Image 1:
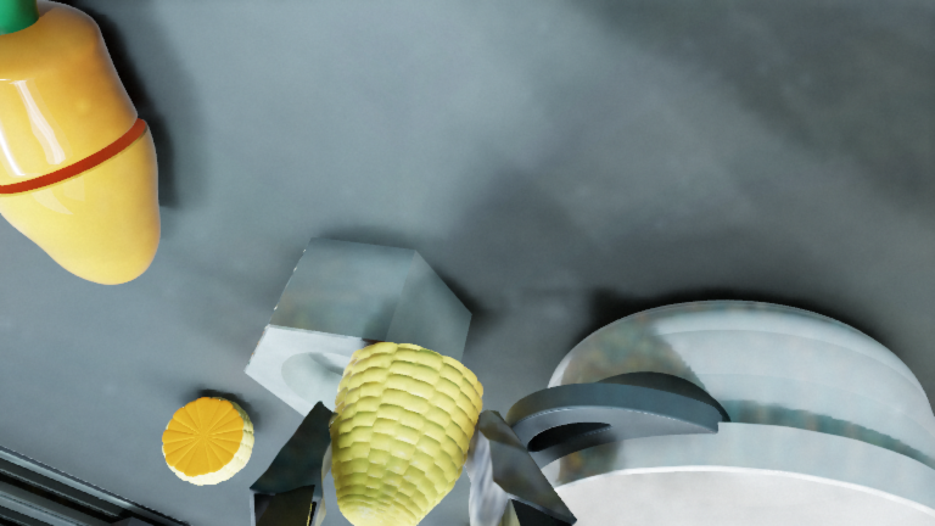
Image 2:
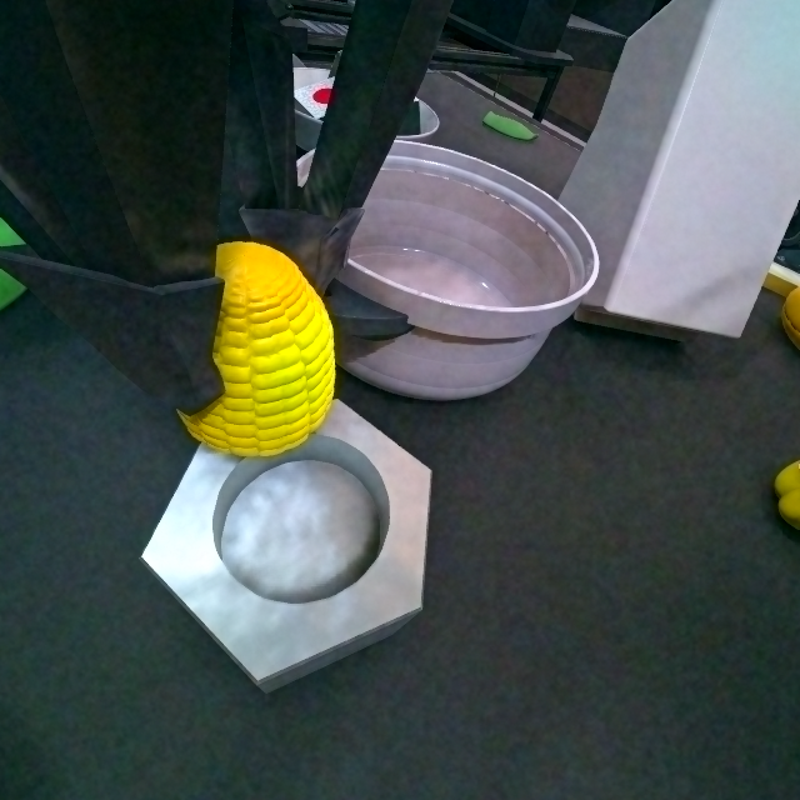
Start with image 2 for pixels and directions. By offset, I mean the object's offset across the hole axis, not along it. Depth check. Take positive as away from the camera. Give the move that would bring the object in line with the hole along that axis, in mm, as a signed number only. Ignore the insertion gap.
-29
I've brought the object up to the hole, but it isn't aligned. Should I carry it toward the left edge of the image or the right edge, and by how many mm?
The right edge, 10 mm
